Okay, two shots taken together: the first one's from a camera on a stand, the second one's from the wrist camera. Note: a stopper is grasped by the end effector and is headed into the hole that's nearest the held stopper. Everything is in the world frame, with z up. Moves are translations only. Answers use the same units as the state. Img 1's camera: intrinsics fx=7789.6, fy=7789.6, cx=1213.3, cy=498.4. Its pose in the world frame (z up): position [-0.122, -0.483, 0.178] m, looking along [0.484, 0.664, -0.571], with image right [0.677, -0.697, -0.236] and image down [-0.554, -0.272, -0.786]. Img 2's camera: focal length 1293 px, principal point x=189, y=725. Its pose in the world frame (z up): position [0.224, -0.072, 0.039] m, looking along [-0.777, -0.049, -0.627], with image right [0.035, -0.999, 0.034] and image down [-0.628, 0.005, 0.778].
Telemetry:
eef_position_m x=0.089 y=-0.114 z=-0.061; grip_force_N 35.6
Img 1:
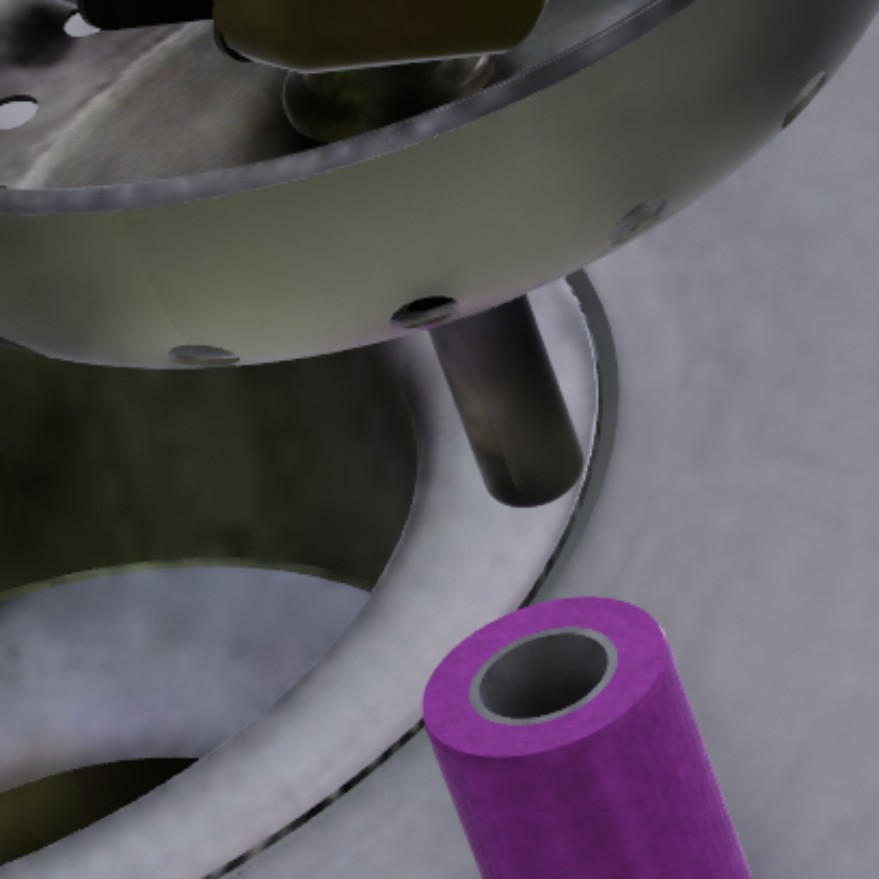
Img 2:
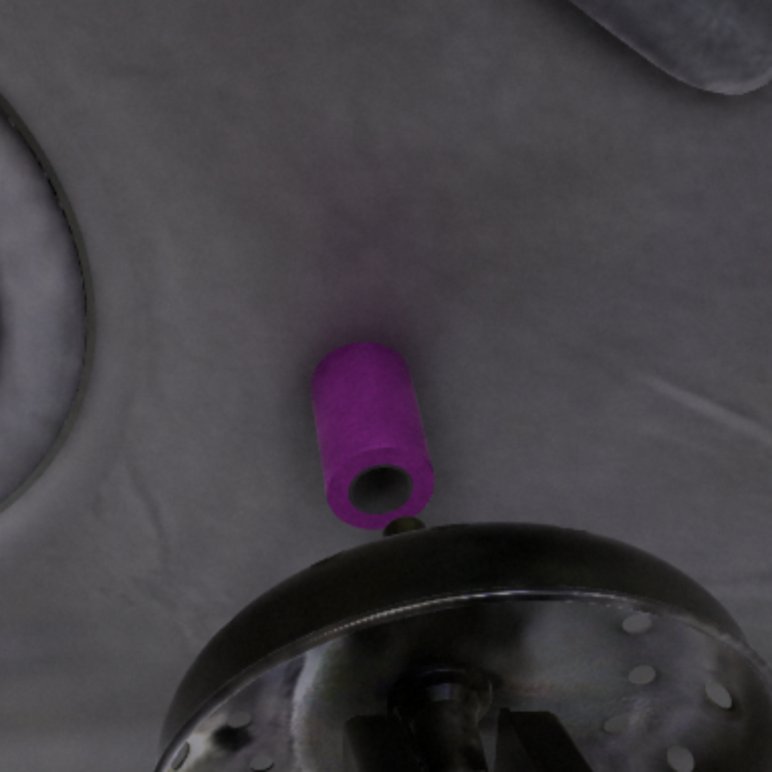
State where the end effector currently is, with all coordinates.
x=0.089 y=-0.114 z=-0.061

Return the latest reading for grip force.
35.6 N

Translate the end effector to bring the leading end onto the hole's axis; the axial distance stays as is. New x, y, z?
x=0.085 y=-0.113 z=-0.061
